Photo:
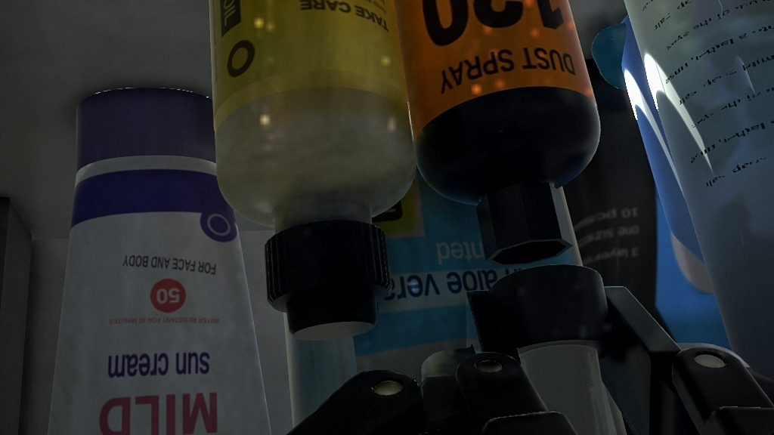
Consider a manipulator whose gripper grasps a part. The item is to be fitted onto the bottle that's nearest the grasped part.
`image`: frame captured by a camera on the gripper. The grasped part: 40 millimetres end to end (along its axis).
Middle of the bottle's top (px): [529, 253]
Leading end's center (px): [544, 284]
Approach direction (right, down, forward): [-0.13, -0.93, 0.35]
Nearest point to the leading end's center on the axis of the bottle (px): [536, 285]
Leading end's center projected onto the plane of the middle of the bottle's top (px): [537, 251]
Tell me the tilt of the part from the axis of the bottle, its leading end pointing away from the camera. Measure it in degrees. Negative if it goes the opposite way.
7.3
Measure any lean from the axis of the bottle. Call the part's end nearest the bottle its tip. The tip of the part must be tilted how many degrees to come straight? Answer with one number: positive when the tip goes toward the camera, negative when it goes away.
+7.3°
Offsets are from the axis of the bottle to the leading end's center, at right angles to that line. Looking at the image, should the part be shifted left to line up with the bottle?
Yes
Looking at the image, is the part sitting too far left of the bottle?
No
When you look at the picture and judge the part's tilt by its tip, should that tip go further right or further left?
The tip should go further left.
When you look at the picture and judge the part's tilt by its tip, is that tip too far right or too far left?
The tip is too far right.
